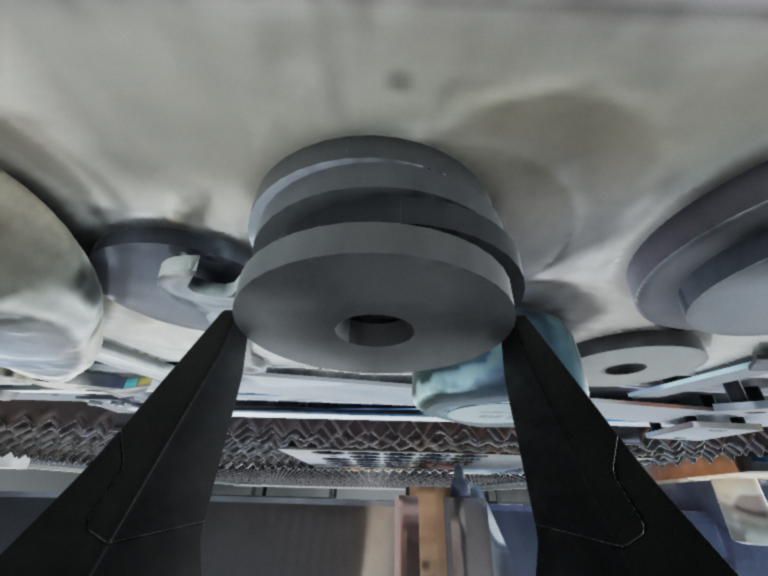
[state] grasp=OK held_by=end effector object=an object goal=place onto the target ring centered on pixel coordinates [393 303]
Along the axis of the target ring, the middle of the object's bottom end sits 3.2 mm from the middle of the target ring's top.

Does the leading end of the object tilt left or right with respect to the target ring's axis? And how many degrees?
left, 1 degree

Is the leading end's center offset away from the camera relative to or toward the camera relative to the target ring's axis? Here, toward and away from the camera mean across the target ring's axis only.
toward

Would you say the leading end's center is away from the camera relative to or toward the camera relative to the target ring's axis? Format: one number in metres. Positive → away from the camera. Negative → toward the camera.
-0.0035

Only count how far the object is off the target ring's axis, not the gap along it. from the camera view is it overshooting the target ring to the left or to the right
to the left

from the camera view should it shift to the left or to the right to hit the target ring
to the right

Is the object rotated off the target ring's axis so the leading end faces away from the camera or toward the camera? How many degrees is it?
away, 1 degree
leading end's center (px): (375, 307)
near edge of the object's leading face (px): (373, 221)
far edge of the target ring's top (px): (390, 348)
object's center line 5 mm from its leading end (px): (375, 323)
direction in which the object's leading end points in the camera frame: [0.01, -0.86, 0.51]
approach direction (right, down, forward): [0.02, -0.87, 0.50]
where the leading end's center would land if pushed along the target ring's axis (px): (375, 297)
